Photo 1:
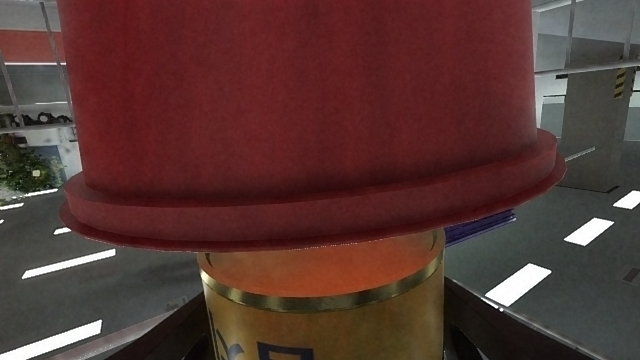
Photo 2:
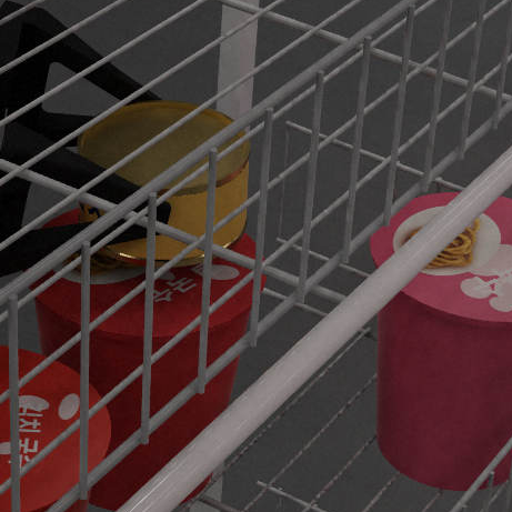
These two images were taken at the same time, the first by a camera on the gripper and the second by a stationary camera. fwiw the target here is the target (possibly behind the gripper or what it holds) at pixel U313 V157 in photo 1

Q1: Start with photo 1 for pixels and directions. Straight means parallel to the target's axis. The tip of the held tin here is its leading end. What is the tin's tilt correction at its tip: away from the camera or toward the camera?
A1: The tip needs 1.6° toward the camera.

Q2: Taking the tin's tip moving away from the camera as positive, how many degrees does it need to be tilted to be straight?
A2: -1.6°

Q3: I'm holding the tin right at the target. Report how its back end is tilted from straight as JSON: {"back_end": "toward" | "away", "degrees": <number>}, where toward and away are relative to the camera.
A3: {"back_end": "toward", "degrees": 1.6}

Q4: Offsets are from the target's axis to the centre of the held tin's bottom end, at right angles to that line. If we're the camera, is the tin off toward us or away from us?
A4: away from us

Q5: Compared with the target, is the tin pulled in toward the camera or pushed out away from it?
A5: Pushed out
